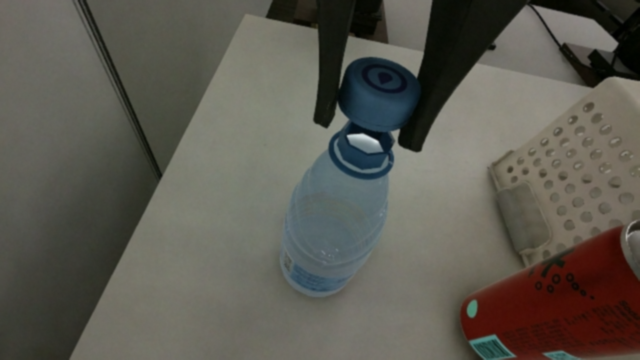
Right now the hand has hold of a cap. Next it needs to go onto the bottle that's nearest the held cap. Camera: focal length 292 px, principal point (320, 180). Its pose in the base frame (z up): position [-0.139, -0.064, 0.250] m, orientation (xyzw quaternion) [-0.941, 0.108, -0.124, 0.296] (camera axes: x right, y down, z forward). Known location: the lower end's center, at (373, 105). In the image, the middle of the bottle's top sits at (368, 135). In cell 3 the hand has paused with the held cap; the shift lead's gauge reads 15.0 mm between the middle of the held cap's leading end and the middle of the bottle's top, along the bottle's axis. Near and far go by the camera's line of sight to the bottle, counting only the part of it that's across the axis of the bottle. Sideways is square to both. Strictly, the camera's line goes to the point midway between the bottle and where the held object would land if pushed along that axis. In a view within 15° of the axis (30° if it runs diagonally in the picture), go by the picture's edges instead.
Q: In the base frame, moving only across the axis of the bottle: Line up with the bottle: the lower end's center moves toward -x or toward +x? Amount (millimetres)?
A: 1.7 mm +x

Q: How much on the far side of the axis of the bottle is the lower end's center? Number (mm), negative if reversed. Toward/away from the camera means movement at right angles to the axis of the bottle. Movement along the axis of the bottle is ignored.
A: +1.2

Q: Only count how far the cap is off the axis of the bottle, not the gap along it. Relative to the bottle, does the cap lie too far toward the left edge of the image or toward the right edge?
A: It lies too far toward the left edge.

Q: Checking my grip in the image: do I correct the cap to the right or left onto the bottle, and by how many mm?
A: Right, 3.0 mm

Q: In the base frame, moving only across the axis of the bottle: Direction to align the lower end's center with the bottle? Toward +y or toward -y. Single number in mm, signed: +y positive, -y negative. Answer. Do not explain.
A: -2.7

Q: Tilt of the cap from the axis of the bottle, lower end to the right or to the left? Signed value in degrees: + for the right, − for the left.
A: 0

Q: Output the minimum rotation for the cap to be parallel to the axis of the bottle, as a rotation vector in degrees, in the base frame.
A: [0, 0, 0]

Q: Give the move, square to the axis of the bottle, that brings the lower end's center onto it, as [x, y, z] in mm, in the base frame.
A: [1.7, -2.7, 0.0]

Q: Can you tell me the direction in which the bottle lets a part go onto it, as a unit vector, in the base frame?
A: [0.00, 0.00, -1.00]
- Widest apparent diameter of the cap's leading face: 75 px
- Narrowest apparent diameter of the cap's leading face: 46 px
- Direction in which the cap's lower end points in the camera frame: [-0.17, 0.58, 0.79]
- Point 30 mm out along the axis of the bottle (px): (392, 78)
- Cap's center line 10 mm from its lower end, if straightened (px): (381, 85)
